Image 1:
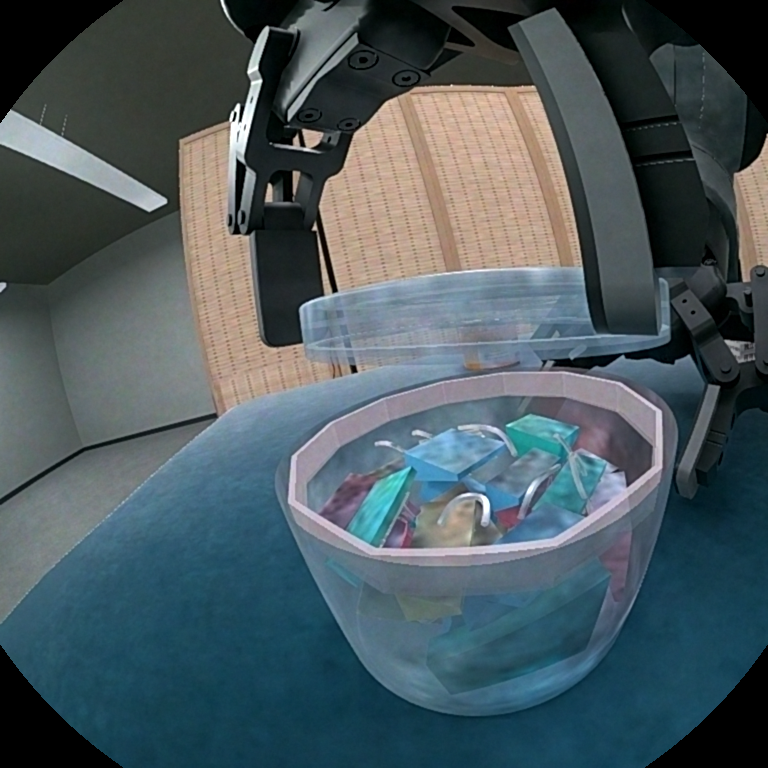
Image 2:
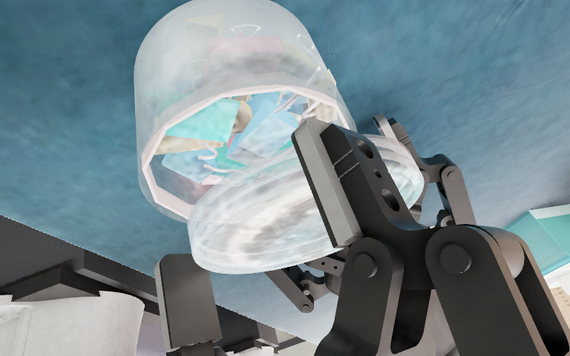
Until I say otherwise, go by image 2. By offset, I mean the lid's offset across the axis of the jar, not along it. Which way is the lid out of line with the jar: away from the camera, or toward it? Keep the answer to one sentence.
It is out of line away from the camera.

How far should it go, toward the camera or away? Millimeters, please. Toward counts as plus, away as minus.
+11.4 mm

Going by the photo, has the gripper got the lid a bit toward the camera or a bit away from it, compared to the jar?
A bit away from the camera, 11.4 mm.

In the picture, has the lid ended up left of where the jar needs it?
No

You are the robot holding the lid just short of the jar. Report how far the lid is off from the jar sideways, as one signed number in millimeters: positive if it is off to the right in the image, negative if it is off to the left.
+16.2 mm

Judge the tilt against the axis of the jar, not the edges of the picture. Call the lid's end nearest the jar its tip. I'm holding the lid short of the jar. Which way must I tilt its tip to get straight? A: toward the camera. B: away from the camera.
B

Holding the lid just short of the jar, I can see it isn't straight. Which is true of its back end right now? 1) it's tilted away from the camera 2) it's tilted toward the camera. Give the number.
1
